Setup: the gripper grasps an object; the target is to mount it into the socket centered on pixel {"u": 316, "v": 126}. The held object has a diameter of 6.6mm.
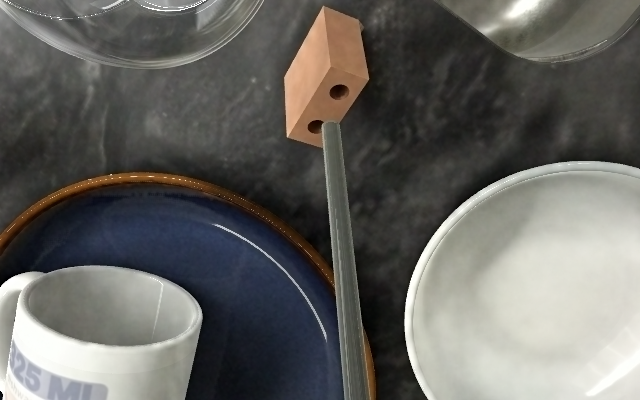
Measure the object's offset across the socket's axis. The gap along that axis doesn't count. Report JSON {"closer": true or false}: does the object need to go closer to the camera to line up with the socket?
{"closer": false}

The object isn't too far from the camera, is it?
No, it isn't.

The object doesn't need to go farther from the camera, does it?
Yes, it does.

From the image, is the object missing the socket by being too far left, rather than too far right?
No
